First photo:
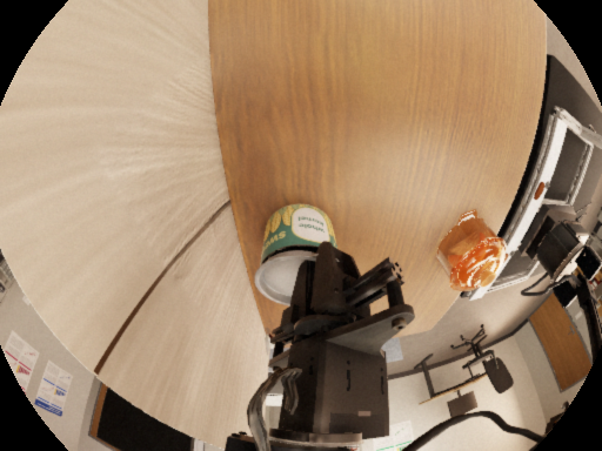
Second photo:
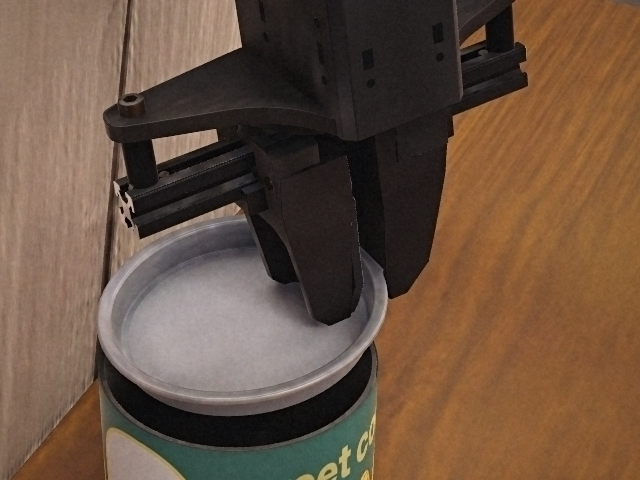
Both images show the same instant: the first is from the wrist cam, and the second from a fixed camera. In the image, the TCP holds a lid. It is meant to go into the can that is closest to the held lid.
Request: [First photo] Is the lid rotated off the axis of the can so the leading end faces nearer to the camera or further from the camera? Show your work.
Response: If it were straight, the lid would be seen about 50° from end-on
It's seen about 54° from end-on
Its tail end leans 54 - 50 = 4° further from the camera, so its leading end points nearer to the camera
Answer: nearer

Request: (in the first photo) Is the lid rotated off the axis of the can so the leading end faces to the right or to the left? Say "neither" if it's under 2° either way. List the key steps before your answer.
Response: Leading end at [300, 276]
10 mm back along its center line: [299, 287]
If it were straight, that would be at [300, 287]
The difference has a component of 1.0 px to the left
At about 1.39 px/mm, that's 1.0 / 1.39 = 0.7 mm
Its tail end leans asin(0.7 / 10) = 4° that way, so its leading end points to the right
Answer: right

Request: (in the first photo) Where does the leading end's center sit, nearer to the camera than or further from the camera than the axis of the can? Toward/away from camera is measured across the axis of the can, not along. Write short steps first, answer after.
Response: The first photo: leading end at [300, 276], can at [300, 274]
The second photo: leading end at [245, 329], can at [238, 359]
Let g be the gap along the axis, d the offset away from the first photo's camera, and s the offset to the right in the first photo
s ≈ -0.4 mm
In the first photo it looks 1.3 mm out along the axis: 0.76 g + 0.65 d = 1.3
In the second photo it looks 7.1 mm out along the axis: 0.77 g - 0.57 d - 0.28 s = 7.1
Solving: g = 5.7 mm, d = -4.6 mm
Answer: nearer

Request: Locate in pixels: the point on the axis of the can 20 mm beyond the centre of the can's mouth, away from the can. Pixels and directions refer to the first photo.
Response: [301, 295]

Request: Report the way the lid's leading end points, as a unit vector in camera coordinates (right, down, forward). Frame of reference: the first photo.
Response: [0.04, -0.66, 0.75]

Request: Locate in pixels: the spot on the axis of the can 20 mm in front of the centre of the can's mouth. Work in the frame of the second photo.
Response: [237, 291]

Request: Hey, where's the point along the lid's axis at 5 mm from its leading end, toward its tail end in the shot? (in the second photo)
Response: [242, 312]

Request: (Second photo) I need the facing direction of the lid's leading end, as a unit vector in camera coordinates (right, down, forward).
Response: [0.08, 0.79, 0.61]

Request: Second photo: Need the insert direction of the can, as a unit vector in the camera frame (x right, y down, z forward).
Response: [-0.02, 0.81, 0.58]

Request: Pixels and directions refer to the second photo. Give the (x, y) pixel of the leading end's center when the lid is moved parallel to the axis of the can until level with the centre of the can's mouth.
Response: [245, 348]

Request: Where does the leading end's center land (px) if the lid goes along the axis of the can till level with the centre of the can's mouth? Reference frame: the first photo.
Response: [300, 271]
